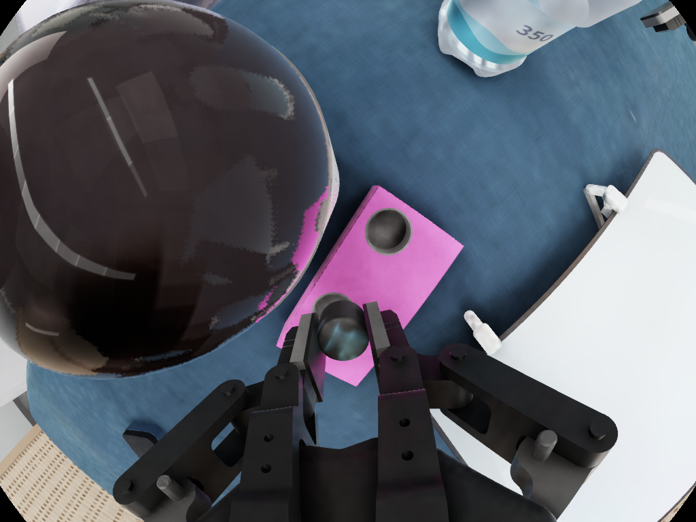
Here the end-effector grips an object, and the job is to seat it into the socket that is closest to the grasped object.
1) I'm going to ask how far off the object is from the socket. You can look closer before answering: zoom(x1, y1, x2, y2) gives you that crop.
zoom(280, 230, 400, 350)
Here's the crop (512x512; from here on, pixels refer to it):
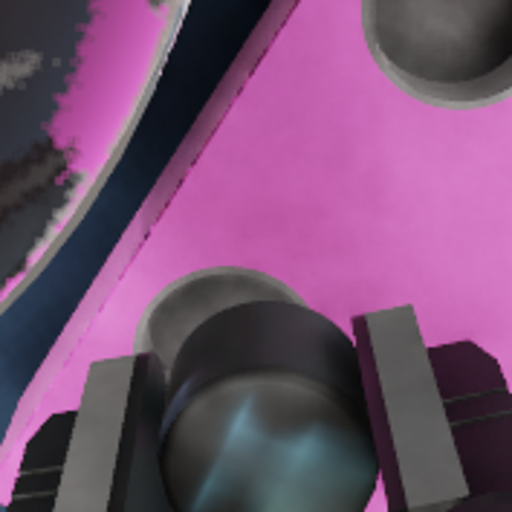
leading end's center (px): [268, 391]
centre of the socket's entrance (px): [228, 355]
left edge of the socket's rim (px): [140, 351]
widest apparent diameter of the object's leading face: 198 px
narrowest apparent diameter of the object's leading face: 175 px
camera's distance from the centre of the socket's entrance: 16.0 cm
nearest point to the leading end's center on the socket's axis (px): [223, 436]
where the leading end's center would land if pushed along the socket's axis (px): [267, 314]
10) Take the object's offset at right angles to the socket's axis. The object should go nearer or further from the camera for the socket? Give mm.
Further, 6.1 mm.
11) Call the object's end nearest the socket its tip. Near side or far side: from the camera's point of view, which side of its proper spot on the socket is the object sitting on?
Near side
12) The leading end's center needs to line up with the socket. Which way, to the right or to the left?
left
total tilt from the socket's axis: 0°
